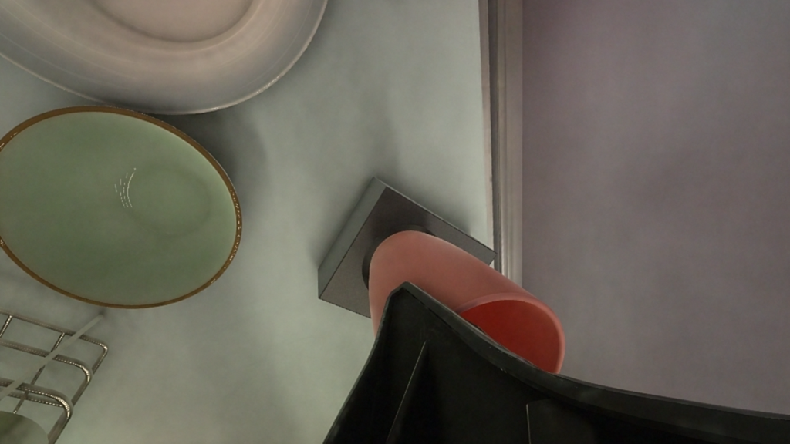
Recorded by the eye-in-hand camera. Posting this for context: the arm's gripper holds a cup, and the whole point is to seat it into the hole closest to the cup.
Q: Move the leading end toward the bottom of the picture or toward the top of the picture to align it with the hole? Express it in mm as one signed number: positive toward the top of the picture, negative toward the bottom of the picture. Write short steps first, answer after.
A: Leading end at [405, 264], hole at [404, 266]
Gap along the axis ≈ 20.8 mm
Pushed straight in, it lands at [397, 253]
Its miss has a component of 13.8 px toward the top of the picture
Scale that way ≈ 1.11 px/mm
Offset = 13.8 / 1.11 = 12.4 mm
=> -12.4
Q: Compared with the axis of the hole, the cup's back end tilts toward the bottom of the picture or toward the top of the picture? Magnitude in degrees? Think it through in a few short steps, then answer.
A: Leading end at [405, 264]
30 mm back along its center line: [419, 284]
If it were straight, that would be at [419, 283]
The difference has a component of 0.6 px toward the bottom of the picture
At about 1.38 px/mm, that's 0.6 / 1.38 = 0.4 mm
Its back end leans asin(0.4 / 30) = 1° that way, so its leading end points toward the top of the picture
=> down, 1°
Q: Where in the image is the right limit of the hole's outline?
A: [444, 261]
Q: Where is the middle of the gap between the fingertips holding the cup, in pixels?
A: [423, 287]
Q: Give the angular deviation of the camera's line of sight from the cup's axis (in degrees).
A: 32°
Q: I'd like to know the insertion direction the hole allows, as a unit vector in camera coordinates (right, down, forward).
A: [-0.26, -0.29, 0.92]
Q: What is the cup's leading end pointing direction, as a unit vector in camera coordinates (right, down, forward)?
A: [-0.26, -0.30, 0.92]
